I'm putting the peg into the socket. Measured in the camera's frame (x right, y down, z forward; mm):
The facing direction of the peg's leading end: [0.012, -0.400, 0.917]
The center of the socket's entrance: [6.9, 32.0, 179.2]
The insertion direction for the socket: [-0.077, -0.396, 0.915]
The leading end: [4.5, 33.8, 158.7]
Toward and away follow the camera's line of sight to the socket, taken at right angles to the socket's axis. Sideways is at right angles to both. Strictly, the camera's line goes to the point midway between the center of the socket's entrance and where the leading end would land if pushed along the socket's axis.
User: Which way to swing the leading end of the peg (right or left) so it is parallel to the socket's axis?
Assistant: left

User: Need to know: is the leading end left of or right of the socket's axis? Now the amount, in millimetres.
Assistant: 3 mm left

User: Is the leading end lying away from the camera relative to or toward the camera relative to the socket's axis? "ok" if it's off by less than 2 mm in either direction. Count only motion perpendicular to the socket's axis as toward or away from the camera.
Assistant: toward
